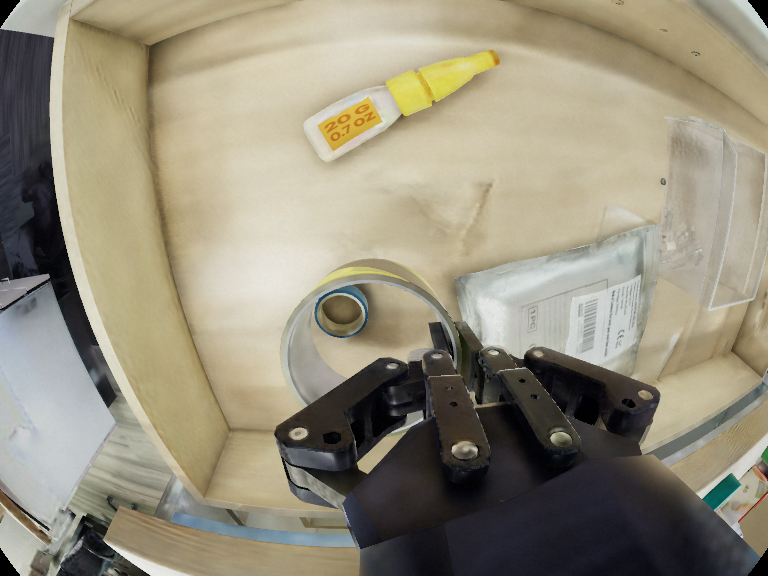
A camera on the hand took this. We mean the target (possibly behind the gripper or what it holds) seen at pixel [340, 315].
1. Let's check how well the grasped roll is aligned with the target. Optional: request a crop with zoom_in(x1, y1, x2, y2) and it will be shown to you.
zoom_in(260, 210, 470, 420)
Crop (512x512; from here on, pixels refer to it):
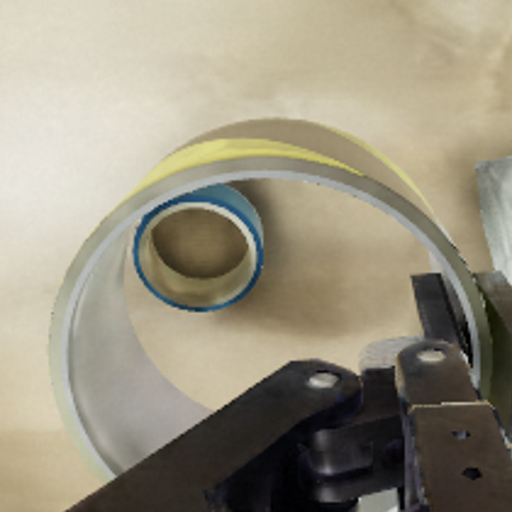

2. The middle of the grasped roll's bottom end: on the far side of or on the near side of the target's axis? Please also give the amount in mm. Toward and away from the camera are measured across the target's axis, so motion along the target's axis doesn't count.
Far side, 2 mm

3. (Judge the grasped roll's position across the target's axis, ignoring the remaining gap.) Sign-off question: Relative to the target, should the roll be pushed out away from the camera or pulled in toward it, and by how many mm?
In toward the camera, 2 mm

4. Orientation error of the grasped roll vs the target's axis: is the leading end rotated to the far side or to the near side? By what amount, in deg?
Far side, 10.6°

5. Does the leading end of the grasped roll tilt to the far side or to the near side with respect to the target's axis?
Far side

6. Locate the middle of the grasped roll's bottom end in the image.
(276, 288)

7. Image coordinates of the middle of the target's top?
(197, 256)

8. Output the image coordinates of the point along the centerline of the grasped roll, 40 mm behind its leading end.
(270, 354)

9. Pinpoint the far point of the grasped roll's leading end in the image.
(262, 436)

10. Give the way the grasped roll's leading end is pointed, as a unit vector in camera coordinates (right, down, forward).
[0.00, -0.21, 0.98]

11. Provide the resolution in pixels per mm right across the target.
3.8

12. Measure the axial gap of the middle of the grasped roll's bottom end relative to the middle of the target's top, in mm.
10 mm

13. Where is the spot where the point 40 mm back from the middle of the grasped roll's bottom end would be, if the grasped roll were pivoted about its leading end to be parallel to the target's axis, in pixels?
(279, 385)

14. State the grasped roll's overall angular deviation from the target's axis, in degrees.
11.1°
